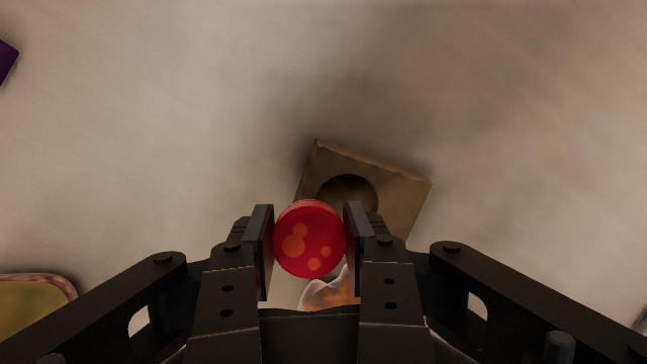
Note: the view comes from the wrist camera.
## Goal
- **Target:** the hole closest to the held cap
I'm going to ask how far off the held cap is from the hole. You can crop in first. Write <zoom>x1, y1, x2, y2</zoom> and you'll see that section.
<zoom>160, 104, 420, 364</zoom>
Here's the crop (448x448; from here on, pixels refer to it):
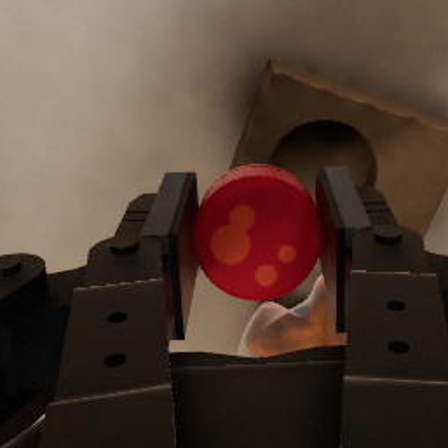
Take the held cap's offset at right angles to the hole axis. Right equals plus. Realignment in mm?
20 mm
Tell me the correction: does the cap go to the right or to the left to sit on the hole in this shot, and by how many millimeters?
To the right, 20 millimeters
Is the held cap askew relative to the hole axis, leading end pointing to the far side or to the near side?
Far side
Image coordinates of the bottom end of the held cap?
[257, 223]
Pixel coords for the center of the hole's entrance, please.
[322, 173]
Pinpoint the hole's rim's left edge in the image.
[267, 186]
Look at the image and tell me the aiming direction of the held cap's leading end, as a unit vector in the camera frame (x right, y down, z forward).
[-0.05, -0.11, 0.99]
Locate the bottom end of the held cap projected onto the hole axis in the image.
[338, 219]
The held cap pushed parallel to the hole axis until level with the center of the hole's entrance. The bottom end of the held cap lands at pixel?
[252, 176]
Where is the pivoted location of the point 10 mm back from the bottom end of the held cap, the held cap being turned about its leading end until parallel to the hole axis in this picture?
[259, 242]
